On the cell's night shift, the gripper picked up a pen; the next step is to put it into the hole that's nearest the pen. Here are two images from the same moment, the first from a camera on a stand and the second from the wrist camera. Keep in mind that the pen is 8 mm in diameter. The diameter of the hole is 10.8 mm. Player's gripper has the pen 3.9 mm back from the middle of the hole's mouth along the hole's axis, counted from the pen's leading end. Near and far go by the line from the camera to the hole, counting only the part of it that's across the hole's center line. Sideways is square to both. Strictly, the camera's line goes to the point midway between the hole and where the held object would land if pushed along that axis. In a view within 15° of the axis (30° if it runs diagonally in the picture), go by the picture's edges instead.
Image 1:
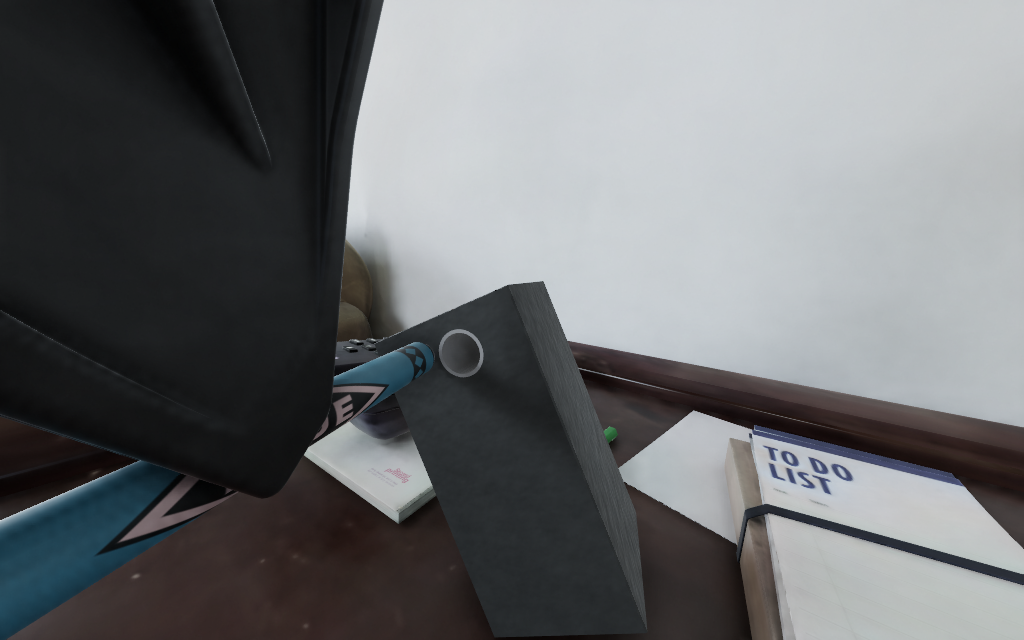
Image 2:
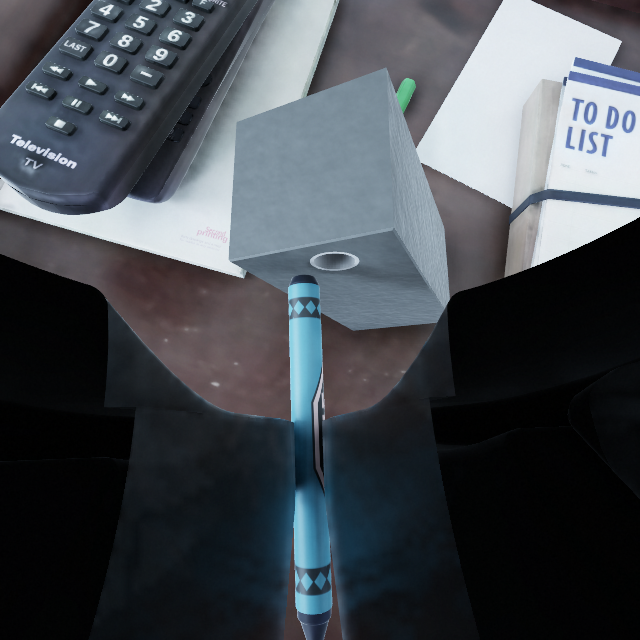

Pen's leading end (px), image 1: (425,354)
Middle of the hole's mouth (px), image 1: (460,353)
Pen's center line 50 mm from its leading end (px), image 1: (181,484)
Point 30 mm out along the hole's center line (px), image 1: (381,394)
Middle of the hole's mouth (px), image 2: (334,261)
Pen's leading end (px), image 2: (303,276)
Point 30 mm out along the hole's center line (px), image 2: (335,378)
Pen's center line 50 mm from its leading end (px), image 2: (310,483)
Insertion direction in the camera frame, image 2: [0.00, -0.97, 0.24]
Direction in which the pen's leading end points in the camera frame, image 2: [-0.04, -0.98, 0.21]
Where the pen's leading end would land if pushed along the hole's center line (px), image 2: (303,262)
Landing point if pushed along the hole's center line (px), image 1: (433,351)
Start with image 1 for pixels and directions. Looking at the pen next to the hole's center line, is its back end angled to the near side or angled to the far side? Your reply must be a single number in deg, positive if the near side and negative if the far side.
1
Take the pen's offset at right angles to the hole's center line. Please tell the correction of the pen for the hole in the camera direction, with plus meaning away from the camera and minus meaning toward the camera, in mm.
-7.1 mm
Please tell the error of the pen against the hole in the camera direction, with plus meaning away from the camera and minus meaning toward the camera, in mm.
+7.1 mm
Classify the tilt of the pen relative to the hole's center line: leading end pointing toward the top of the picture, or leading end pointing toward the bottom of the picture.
Up
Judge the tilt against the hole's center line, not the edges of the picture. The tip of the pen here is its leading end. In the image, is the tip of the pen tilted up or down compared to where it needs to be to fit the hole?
up
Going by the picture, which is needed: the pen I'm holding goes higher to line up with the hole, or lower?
lower
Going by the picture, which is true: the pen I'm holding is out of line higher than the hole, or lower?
higher
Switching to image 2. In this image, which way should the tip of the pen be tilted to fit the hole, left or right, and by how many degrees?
Right, 2 degrees
